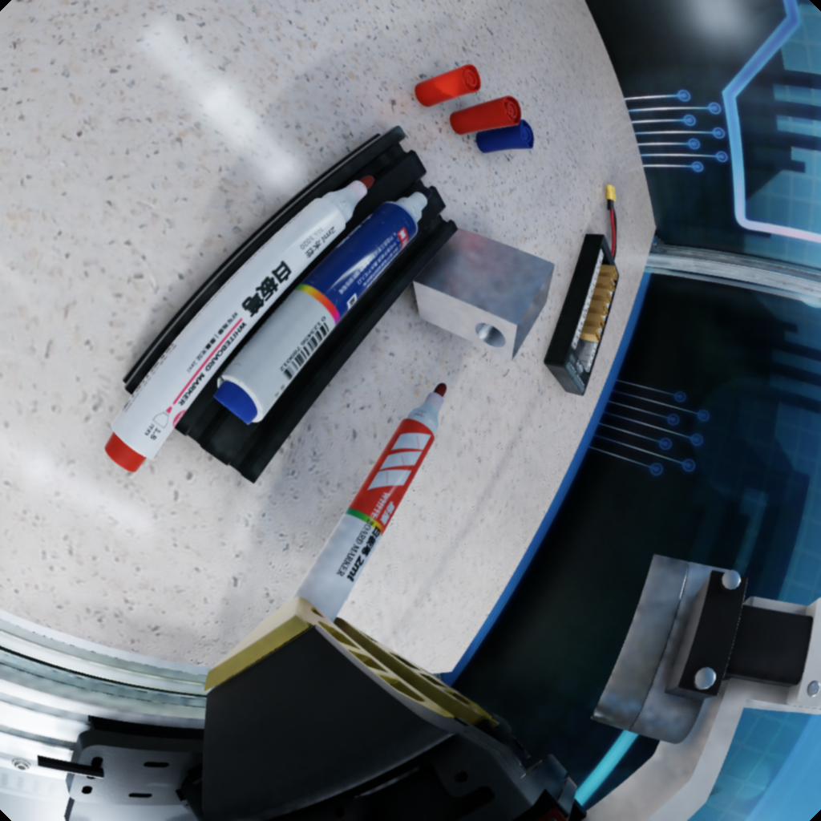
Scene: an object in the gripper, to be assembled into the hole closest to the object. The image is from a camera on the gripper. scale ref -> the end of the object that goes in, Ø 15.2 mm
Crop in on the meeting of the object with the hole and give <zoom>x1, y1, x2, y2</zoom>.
<zoom>340, 250, 560, 470</zoom>
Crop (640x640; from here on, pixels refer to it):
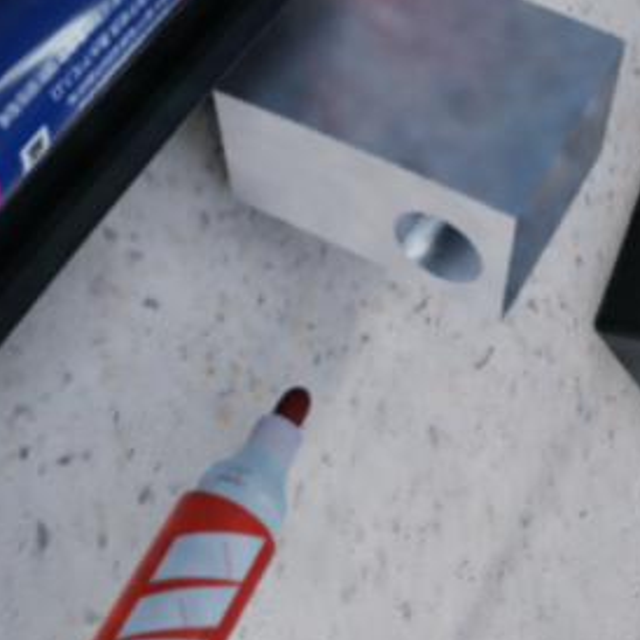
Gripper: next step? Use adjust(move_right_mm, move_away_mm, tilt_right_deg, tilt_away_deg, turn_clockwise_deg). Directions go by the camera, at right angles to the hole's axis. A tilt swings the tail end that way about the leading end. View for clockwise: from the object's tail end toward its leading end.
adjust(5.0, 1.4, -4, 14, 0)
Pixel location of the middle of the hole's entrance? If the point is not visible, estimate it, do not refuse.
(437, 248)
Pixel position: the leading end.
(303, 389)
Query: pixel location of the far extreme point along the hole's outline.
(423, 268)
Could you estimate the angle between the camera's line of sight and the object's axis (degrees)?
54 degrees
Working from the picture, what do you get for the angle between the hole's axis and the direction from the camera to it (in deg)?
59 degrees
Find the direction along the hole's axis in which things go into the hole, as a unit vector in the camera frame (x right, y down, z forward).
[0.55, -0.79, 0.27]
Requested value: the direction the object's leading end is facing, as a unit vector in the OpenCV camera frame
[0.45, -0.74, 0.50]
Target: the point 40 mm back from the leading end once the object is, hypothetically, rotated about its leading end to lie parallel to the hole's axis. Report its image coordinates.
(149, 613)
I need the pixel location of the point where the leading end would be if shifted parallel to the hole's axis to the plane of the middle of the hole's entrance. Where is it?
(414, 226)
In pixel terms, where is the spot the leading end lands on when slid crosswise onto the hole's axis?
(329, 411)
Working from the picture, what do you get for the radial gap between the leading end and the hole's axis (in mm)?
5.2 mm
